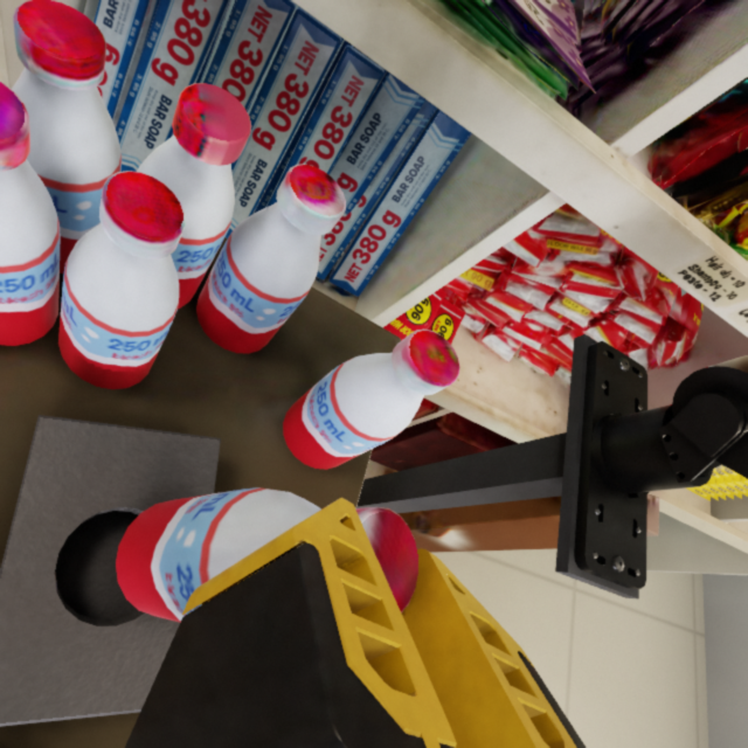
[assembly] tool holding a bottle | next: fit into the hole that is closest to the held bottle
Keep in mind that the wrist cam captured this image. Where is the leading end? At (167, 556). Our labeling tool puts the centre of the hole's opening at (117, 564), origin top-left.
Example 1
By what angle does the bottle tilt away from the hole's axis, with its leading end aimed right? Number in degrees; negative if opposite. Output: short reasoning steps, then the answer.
Leading end at (167, 556)
50 mm back along its center line: (220, 557)
If it were straight, that would be at (190, 558)
The difference has a component of 30.8 px right
At about 2.79 px/mm, that's 30.8 / 2.79 = 11.0 mm
Its tail end leans asin(11.0 / 50) = 13° that way, so its leading end points left
Answer: -13

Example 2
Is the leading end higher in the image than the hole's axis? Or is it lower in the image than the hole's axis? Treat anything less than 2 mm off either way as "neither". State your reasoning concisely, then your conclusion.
Leading end at (167, 556), hole at (117, 564)
Gap along the axis ≈ 5.5 mm
Pushed straight in, it lands at (165, 556)
Its miss has a component of 8.4 px up in the image
Scale that way ≈ 2.45 px/mm
Offset = 8.4 / 2.45 = 3.4 mm
Answer: Higher
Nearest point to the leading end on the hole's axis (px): (118, 565)
